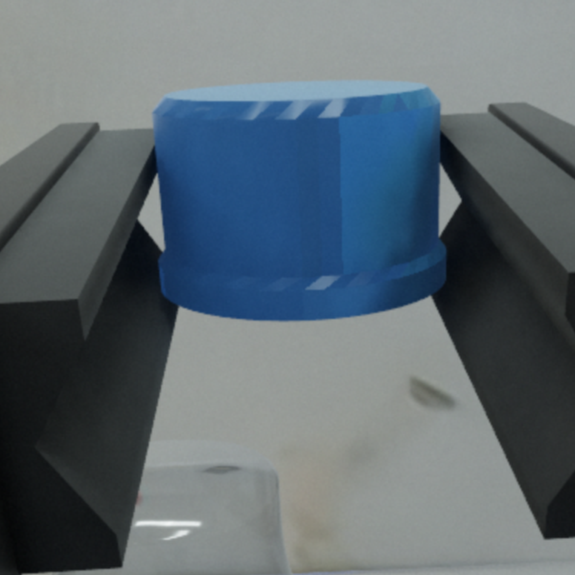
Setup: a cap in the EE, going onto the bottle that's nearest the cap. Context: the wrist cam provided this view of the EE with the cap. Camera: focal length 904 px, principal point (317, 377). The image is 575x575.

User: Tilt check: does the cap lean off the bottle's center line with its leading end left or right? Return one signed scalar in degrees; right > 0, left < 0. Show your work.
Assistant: Leading end at (303, 277)
20 mm back along its center line: (296, 97)
If it were straight, that would be at (296, 97)
The difference has a component of 0.9 px left
At about 9.2 px/mm, that's 0.9 / 9.2 = 0.1 mm
Its rear end leans asin(0.1 / 20) = 0° that way
So: 0
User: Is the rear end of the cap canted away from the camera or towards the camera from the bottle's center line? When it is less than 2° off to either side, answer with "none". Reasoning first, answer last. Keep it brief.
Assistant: If it were straight, the cap would be seen about 78° from end-on
It's seen about 75° from end-on
Its rear end leans 78 - 75 = 3° towards the camera, so its leading end points away from the camera
So: towards
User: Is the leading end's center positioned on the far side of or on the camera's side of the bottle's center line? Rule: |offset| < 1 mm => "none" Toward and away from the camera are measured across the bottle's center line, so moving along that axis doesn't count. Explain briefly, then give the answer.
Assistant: Leading end at (303, 277), bottle at (163, 482)
Gap along the axis ≈ 20.9 mm
Pushed straight on, it lands at (310, 444)
Its miss has a component of 27.2 px away from the camera
Scale that way ≈ 3.41 px/mm
Offset = 27.2 / 3.41 = 8.0 mm
So: far side
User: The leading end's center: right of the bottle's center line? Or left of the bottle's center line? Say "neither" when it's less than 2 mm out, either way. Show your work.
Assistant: Leading end at (303, 277), bottle at (163, 482)
Gap along the axis ≈ 20.9 mm
Pushed straight on, it lands at (310, 444)
Its miss has a component of 148.9 px right
Scale that way ≈ 8.5 px/mm
Offset = 148.9 / 8.5 = 17.5 mm
So: right
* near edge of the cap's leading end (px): (319, 321)
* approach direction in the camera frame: [0.04, 0.95, 0.32]
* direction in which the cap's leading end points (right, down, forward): [0.03, 0.93, 0.37]
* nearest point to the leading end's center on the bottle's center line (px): (145, 303)
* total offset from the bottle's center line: 19.3 mm
